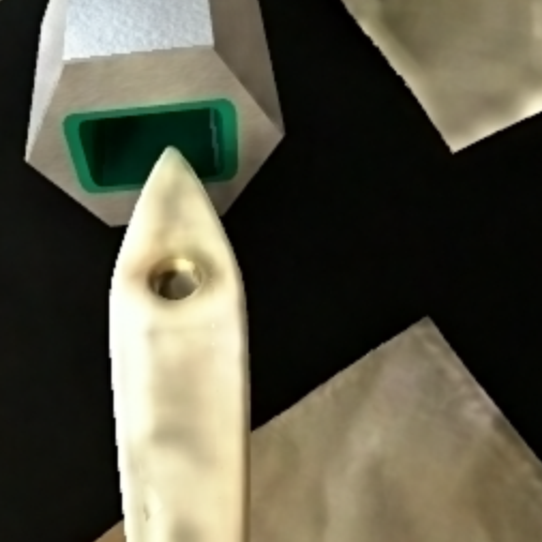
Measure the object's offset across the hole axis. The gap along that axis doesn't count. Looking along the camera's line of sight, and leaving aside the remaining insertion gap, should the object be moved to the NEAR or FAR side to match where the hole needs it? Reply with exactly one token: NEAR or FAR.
NEAR

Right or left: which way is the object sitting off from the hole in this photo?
right

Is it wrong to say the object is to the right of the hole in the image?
No

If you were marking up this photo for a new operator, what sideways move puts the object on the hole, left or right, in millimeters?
Left, 3 mm
